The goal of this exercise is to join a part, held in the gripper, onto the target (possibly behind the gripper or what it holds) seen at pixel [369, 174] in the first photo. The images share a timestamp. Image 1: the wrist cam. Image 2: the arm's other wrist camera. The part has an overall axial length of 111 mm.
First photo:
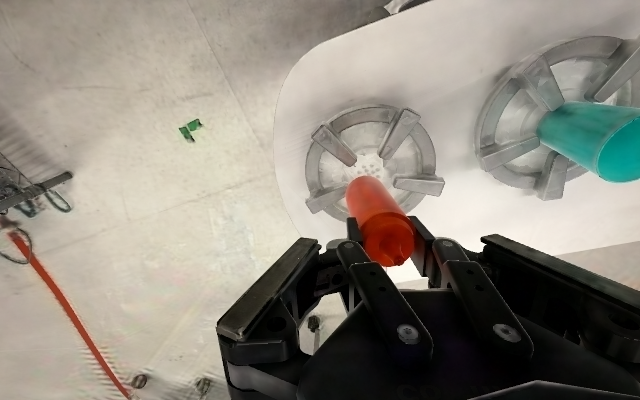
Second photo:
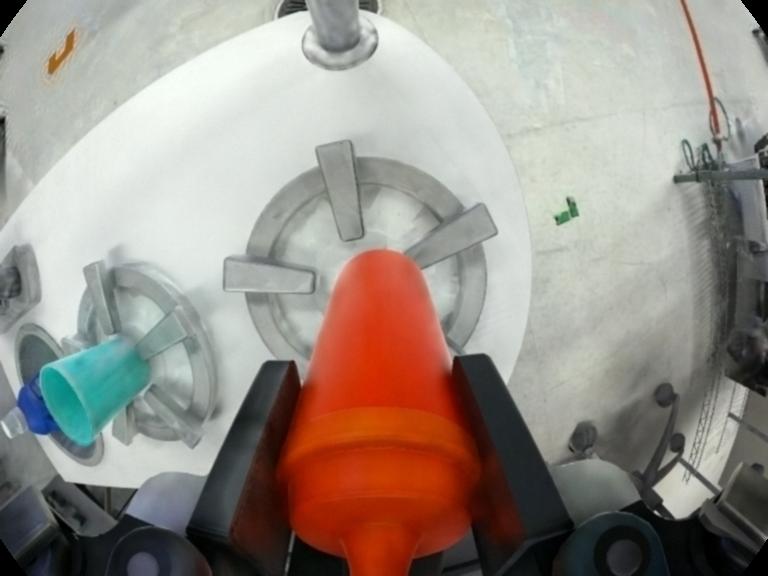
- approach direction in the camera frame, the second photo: [-0.04, -0.18, 0.98]
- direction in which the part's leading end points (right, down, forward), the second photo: [-0.01, -0.40, 0.92]
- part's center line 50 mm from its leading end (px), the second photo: (381, 372)
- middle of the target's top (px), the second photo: (363, 284)
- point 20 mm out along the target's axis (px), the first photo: (371, 183)

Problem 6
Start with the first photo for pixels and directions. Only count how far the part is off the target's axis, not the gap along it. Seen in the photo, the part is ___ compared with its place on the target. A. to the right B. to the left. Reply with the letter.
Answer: B

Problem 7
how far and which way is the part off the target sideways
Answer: 8 mm left
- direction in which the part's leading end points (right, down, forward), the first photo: [0.02, -0.30, 0.95]
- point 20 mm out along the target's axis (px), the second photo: (362, 292)
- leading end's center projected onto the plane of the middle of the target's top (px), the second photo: (378, 277)
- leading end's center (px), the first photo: (365, 194)
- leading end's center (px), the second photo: (381, 292)
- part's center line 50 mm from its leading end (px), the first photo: (375, 214)

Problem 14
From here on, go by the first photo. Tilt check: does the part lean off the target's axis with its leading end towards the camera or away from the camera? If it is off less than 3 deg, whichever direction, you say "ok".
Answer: away

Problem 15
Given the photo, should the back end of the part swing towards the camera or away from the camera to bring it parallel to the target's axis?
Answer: away
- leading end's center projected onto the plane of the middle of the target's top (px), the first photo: (361, 177)
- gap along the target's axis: 37 mm

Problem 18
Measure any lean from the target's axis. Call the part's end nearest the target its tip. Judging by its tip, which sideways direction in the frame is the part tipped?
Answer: Left

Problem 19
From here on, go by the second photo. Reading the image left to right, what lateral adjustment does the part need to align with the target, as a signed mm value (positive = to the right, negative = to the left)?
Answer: -8 mm

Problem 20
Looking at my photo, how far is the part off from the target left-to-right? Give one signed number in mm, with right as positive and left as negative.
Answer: +8 mm
